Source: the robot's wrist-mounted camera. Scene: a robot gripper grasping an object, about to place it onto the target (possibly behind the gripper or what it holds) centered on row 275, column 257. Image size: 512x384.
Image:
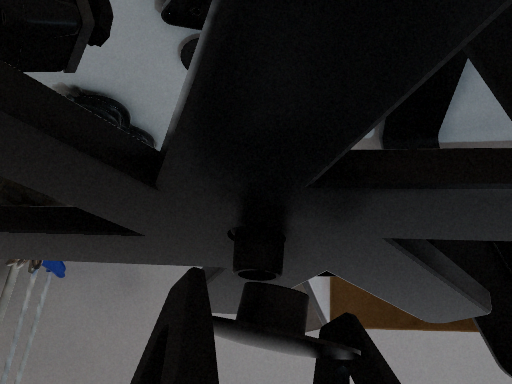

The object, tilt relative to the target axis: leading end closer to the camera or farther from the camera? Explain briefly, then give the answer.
If it were straight, the object would be seen about 77° from end-on
It's seen about 82° from end-on
Its rear end leans 82 - 77 = 5° farther from the camera, so its leading end points closer to the camera
Answer: closer

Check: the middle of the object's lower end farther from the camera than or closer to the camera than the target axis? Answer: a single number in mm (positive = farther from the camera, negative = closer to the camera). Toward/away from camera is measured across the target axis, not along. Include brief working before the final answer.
Leading end at (277, 289), target at (257, 275)
Gap along the axis ≈ 4.4 mm
Pushed straight on, it lands at (278, 274)
Its miss has a component of 2.4 px closer to the camera
Scale that way ≈ 0.88 px/mm
Offset = 2.4 / 0.88 = 2.7 mm
Answer: -2.7

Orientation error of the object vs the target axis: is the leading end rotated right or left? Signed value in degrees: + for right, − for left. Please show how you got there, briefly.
Leading end at (277, 289)
10 mm back along its center line: (270, 325)
If it were straight, that would be at (275, 325)
The difference has a component of 4.7 px left
At about 3.58 px/mm, that's 4.7 / 3.58 = 1.3 mm
Its rear end leans asin(1.3 / 10) = 7° that way, so its leading end points right
Answer: 7

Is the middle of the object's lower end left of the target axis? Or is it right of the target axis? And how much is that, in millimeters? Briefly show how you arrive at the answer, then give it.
Leading end at (277, 289), target at (257, 275)
Gap along the axis ≈ 4.4 mm
Pushed straight on, it lands at (278, 274)
Its miss has a component of 20.9 px right
Scale that way ≈ 3.4 px/mm
Offset = 20.9 / 3.4 = 6.1 mm
Answer: right, 6.1 mm

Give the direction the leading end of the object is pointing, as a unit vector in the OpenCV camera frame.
[0.21, -0.92, 0.32]

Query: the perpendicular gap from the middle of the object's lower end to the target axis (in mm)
6.7 mm
